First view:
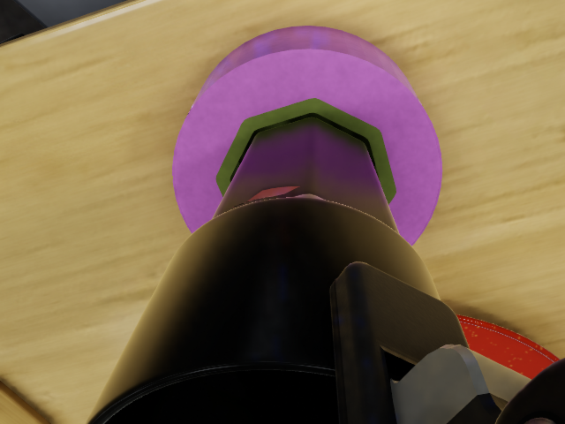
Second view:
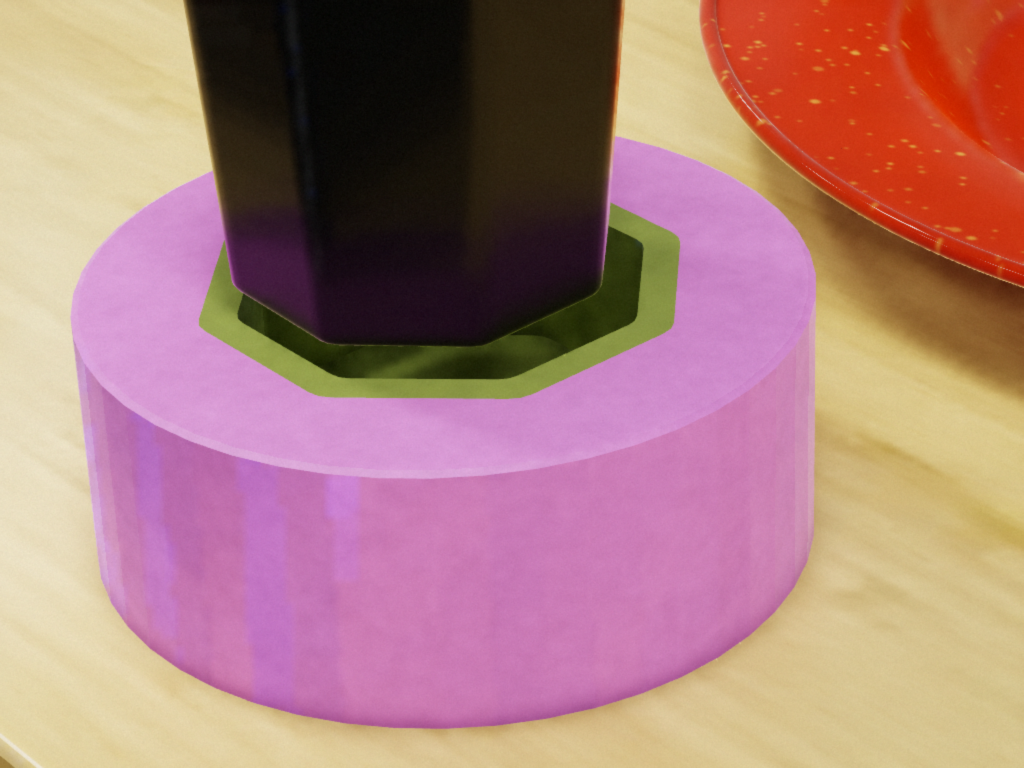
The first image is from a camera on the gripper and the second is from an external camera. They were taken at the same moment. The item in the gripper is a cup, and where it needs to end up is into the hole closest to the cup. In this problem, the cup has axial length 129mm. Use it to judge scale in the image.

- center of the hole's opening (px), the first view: (306, 185)
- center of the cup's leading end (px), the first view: (305, 184)
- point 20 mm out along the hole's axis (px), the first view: (306, 211)
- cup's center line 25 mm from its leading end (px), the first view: (303, 218)
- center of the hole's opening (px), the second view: (443, 280)
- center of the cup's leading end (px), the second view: (423, 255)
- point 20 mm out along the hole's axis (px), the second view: (436, 150)
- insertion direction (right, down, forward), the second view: [0.04, 0.87, 0.50]
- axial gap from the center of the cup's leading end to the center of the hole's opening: 4.6 mm
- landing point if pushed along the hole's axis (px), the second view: (424, 284)
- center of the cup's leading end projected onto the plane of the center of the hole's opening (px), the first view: (305, 179)

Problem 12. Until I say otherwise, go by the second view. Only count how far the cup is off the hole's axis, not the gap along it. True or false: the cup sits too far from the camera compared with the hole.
False

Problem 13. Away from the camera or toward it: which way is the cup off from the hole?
toward

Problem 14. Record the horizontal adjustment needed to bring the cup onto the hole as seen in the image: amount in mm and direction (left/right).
2.6 mm right

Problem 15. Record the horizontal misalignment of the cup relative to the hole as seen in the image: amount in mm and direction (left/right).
2.6 mm left

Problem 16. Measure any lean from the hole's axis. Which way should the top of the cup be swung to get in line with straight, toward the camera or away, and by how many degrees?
Away from the camera, 2°

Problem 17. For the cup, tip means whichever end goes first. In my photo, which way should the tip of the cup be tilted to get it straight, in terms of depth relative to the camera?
Toward the camera

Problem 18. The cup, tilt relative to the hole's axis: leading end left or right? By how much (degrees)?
0 degrees

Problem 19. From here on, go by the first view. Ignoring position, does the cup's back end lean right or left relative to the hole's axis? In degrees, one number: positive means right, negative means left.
-2

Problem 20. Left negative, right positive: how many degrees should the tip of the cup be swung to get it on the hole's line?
-2°

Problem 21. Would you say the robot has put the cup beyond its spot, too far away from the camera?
No

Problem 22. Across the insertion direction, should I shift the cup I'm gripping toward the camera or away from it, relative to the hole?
I should shift it away from the camera.
